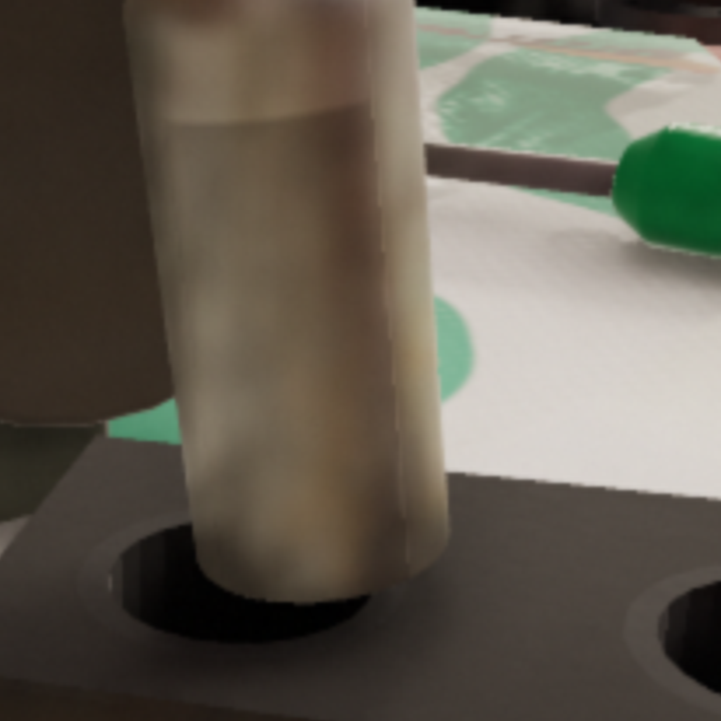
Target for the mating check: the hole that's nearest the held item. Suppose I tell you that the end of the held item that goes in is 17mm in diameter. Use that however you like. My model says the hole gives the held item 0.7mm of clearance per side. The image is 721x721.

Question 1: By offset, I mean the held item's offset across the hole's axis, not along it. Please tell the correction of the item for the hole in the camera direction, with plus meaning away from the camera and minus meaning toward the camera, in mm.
+1 mm

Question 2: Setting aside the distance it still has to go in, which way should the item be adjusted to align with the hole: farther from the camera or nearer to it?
Farther
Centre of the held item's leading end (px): x=322, y=548
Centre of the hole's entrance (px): x=241, y=576
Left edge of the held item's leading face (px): x=197, y=560
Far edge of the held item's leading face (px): x=321, y=496
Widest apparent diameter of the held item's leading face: 253 px
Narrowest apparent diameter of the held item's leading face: 110 px
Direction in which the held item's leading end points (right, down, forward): [0.13, 0.87, 0.47]
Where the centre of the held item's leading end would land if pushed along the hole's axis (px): x=321, y=586
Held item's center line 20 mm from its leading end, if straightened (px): x=331, y=256
